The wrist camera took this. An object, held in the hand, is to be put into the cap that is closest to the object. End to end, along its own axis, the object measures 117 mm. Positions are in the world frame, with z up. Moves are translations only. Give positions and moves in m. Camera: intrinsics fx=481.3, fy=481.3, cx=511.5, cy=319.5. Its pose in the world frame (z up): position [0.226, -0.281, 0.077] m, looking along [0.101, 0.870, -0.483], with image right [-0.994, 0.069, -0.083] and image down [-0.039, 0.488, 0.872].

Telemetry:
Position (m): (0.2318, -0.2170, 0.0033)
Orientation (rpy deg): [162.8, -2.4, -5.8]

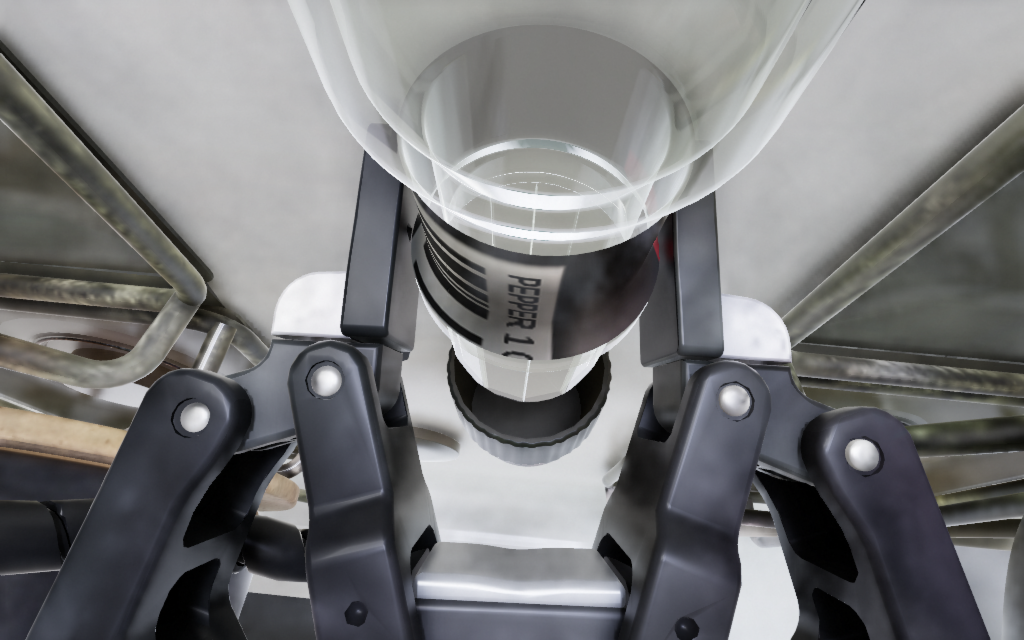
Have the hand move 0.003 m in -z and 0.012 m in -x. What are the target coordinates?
(0.2198, -0.2170, 0.0003)
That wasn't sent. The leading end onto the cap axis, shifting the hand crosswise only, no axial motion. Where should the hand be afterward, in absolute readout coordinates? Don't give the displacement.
(0.2307, -0.2169, 0.0090)
